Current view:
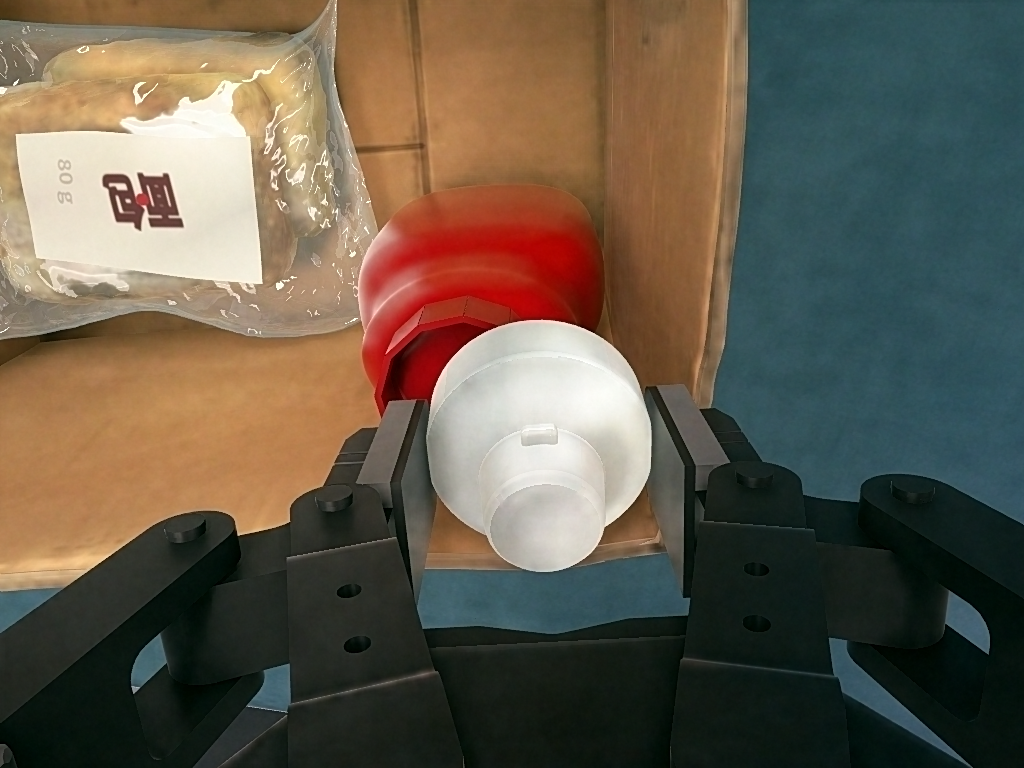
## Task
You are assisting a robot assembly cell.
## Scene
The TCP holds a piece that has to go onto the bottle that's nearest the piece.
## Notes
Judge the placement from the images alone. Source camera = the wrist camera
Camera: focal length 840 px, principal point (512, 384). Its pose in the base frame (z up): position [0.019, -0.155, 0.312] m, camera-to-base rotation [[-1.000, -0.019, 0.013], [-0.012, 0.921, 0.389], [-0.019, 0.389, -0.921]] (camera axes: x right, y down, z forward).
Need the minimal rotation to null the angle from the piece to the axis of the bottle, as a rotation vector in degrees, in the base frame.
[6, 2, 0]
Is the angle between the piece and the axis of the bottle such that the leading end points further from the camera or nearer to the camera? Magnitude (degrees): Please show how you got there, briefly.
If it were straight, the piece would be seen about 25° from end-on
It's seen about 31° from end-on
Its tail end leans 31 - 25 = 6° further from the camera, so its leading end points nearer to the camera
So: Nearer, 6°
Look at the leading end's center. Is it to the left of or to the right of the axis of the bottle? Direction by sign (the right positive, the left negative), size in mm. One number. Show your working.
Leading end at (536, 415), bottle at (462, 399)
Gap along the axis ≈ 6.2 mm
Pushed straight on, it lands at (536, 402)
Its miss has a component of 74.1 px to the right
Scale that way ≈ 4.94 px/mm
Offset = 74.1 / 4.94 = 15.0 mm
So: +15.0
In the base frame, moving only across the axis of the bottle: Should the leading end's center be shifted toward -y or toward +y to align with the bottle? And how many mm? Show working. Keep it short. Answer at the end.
Move to the right ≈ -15.0 mm, along [-1.00, 0.07, 0.00]
Move further from the camera ≈ 0.6 mm, along [0.07, 1.00, 0.00]
y: -15.0 × 0.07 + 0.6 × 1.0 = -0.5 mm
So: -y, 0.5 mm
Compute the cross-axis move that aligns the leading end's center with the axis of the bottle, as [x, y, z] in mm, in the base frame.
[15.0, -0.4, 0.0]
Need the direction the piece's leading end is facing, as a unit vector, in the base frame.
[0.03, -0.10, -0.99]
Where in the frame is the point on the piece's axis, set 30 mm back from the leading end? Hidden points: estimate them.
(543, 508)
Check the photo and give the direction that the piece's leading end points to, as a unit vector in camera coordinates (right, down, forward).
[-0.01, -0.48, 0.88]
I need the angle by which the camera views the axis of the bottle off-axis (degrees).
24°
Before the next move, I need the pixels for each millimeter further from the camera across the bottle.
4.5
